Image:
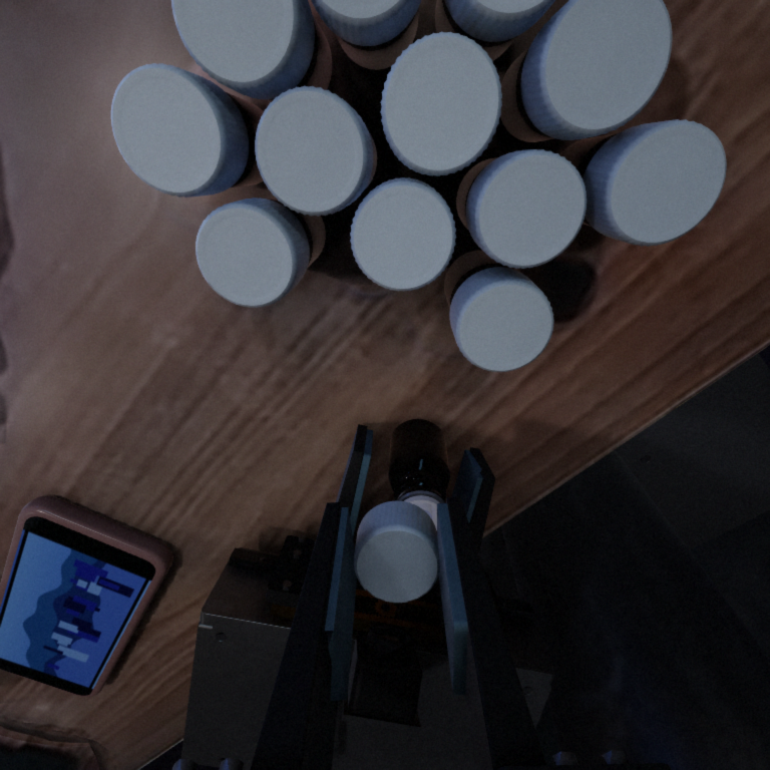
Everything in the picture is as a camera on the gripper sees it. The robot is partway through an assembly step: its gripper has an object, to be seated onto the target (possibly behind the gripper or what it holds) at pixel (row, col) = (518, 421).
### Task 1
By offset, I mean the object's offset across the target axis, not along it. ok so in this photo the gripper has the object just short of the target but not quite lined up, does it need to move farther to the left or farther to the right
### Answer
farther to the right

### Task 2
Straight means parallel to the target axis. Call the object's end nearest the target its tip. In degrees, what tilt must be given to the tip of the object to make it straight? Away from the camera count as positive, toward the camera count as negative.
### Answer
-15°
